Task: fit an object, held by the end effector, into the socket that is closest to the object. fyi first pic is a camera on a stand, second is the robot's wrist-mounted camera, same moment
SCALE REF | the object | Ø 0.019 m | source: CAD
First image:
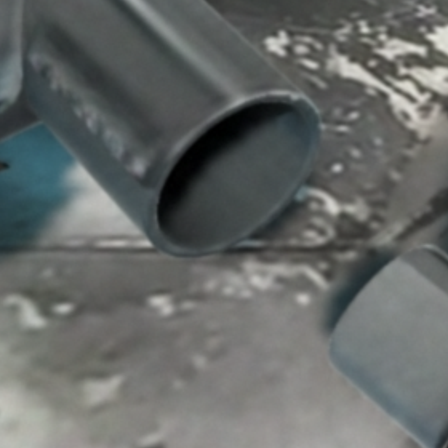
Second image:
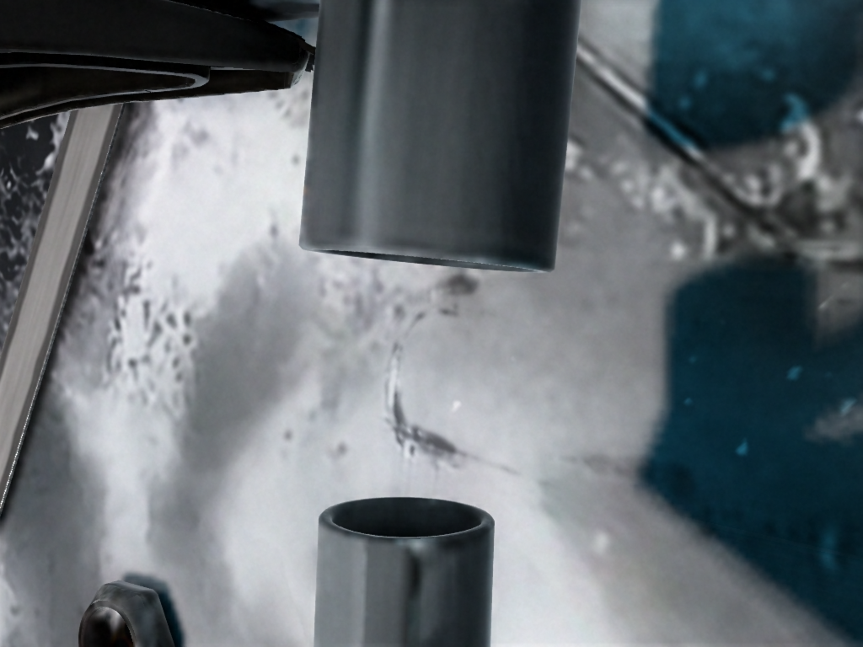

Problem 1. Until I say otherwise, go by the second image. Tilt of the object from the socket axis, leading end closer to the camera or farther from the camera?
farther

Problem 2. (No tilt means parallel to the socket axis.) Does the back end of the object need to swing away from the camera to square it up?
Yes

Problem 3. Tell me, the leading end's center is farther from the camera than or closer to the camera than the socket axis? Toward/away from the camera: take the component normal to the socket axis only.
closer

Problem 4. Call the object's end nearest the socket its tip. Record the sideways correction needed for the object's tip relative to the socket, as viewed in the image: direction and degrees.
Right, 4°

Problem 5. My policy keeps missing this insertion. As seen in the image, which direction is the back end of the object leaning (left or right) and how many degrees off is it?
Right, 4 degrees

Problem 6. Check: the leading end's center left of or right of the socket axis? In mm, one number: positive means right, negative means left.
+0.6
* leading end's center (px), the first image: (383, 304)
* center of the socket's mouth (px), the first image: (239, 178)
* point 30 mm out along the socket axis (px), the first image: (387, 331)
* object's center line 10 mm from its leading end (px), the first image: (443, 355)
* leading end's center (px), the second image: (407, 512)
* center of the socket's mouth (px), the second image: (426, 260)
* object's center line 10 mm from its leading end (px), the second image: (403, 605)
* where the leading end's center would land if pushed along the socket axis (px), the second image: (431, 260)
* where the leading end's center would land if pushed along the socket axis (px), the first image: (247, 166)
